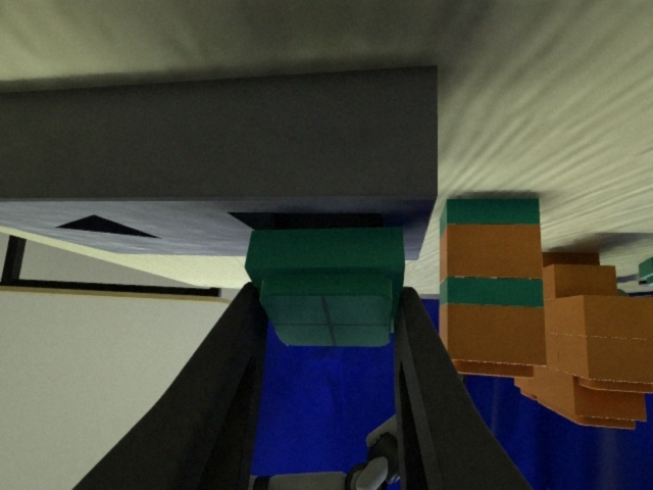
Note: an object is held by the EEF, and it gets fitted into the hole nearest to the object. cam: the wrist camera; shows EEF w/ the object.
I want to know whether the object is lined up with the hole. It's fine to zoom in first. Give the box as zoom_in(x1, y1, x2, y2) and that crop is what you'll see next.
zoom_in(120, 20, 520, 420)
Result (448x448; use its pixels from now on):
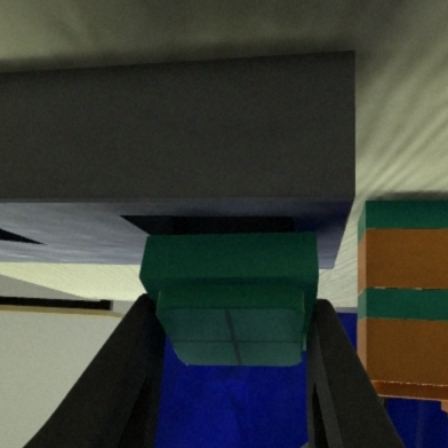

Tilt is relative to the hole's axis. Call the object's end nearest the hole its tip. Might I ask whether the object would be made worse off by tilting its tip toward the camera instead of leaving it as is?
No

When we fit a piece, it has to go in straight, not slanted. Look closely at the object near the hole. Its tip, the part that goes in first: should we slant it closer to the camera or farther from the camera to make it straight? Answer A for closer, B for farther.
A

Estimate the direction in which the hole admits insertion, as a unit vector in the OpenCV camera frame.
[0.05, -0.98, 0.18]

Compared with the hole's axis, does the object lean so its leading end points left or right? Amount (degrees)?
1 degree right

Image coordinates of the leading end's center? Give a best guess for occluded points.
(237, 278)

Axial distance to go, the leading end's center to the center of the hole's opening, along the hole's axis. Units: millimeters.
9.2 mm

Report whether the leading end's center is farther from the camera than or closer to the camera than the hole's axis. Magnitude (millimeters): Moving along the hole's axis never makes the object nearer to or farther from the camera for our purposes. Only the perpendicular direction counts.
0.5 mm farther

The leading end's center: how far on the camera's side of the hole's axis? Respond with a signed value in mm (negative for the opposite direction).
-0.5

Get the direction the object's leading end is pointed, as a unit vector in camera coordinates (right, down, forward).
[0.06, -0.81, 0.58]

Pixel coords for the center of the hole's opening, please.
(220, 235)

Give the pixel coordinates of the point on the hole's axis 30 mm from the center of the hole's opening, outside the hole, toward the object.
(212, 378)

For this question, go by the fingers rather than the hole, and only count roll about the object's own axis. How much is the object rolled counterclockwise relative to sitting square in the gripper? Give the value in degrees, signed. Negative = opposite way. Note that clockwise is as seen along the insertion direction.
4

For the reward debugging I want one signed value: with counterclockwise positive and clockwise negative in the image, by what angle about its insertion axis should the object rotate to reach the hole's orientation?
2°

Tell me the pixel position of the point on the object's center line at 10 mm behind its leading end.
(235, 321)

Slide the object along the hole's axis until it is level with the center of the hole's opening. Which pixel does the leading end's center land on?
(239, 236)

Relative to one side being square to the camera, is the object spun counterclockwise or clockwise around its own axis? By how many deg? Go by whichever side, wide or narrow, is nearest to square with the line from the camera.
7 degrees counterclockwise

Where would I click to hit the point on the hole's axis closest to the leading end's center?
(217, 277)
